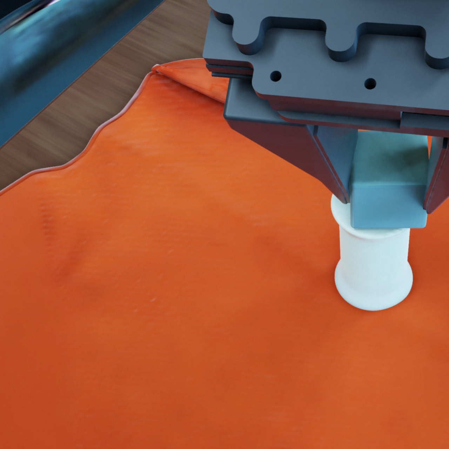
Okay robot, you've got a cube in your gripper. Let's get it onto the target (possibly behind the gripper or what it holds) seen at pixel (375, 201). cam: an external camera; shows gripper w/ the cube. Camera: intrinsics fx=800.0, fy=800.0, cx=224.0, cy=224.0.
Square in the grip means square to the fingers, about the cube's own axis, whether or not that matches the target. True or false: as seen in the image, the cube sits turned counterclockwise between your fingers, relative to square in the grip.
True
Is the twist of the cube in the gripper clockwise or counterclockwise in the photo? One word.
counterclockwise
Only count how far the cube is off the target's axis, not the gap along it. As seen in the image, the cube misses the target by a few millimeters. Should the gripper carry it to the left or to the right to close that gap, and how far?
To the left, 3.9 mm
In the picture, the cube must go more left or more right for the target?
More left
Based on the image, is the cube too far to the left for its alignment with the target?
No
